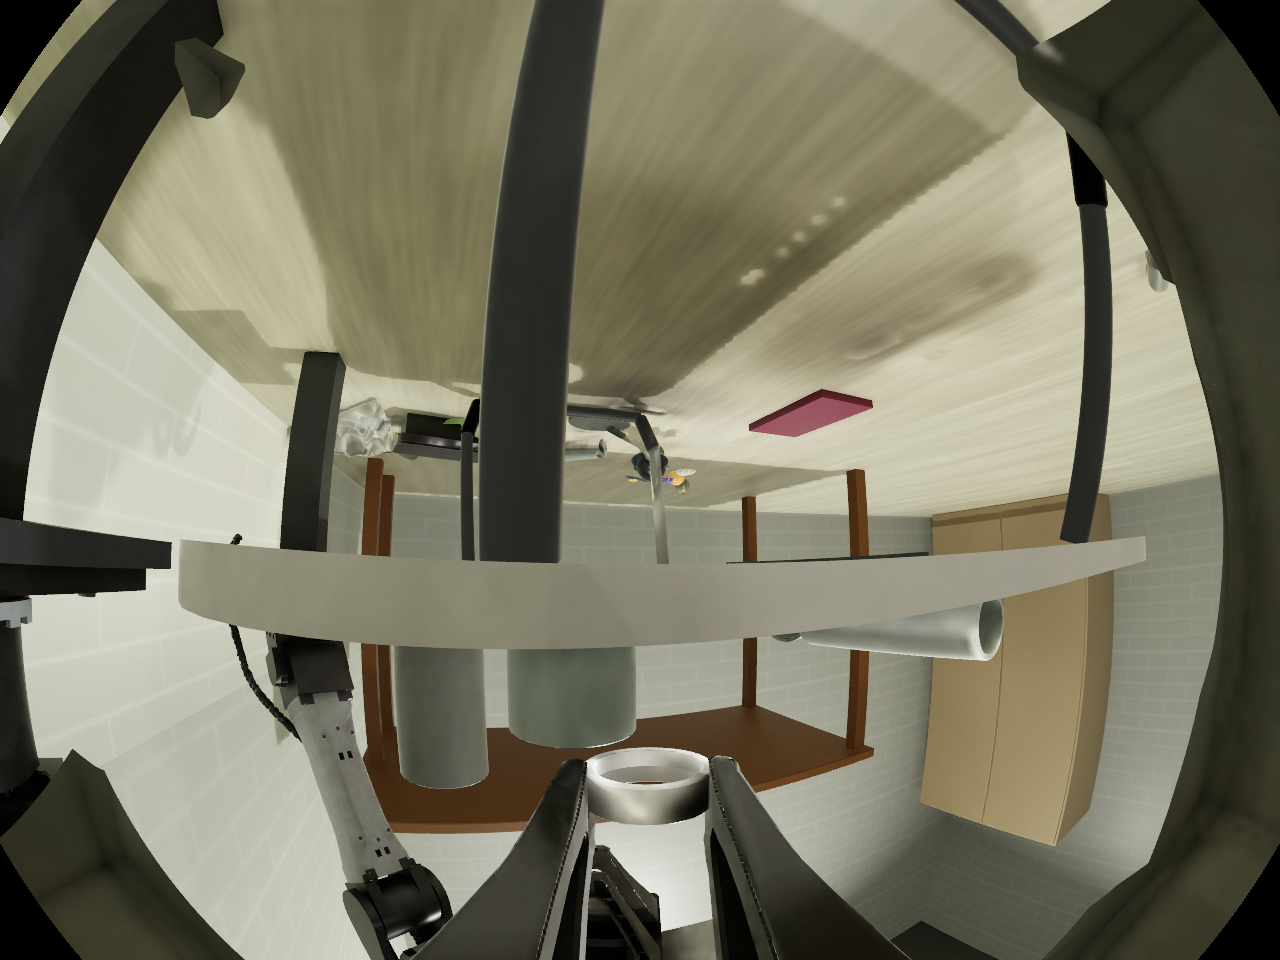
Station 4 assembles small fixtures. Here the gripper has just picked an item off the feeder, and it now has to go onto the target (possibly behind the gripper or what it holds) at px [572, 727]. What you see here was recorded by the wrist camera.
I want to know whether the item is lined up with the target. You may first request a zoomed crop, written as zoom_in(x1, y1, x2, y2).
zoom_in(360, 410, 880, 930)
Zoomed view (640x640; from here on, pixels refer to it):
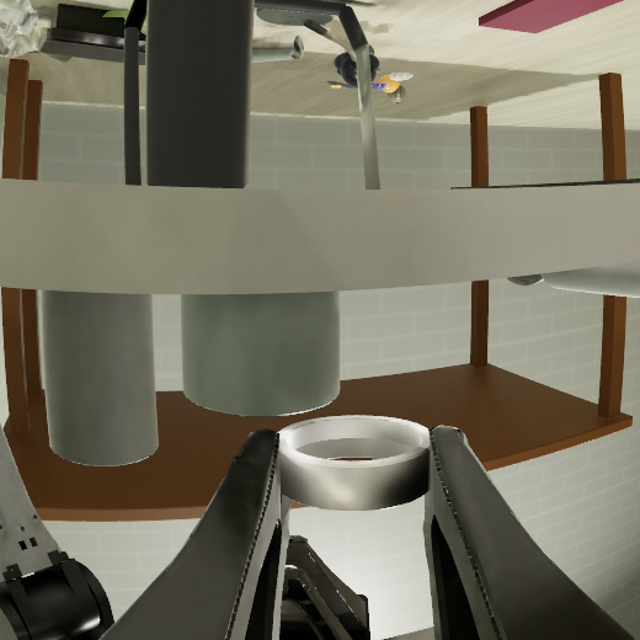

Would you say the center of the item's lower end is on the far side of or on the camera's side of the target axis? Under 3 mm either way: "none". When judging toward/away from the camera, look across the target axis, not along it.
camera's side

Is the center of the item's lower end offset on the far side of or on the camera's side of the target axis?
camera's side

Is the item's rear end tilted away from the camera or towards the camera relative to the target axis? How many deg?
3 deg towards

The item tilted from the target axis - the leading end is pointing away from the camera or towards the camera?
away

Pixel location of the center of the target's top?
(261, 391)

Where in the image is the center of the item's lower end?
(354, 437)

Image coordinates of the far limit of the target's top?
(266, 369)

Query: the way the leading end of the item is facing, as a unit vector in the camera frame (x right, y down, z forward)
[-0.01, -0.97, 0.23]

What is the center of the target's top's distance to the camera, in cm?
10.8 cm

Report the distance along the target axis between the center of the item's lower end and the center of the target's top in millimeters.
6.8 mm

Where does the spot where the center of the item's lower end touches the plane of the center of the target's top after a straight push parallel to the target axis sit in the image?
(354, 399)

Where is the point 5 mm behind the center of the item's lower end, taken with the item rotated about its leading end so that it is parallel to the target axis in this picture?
(354, 463)

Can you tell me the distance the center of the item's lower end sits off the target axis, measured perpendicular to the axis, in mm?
15.7
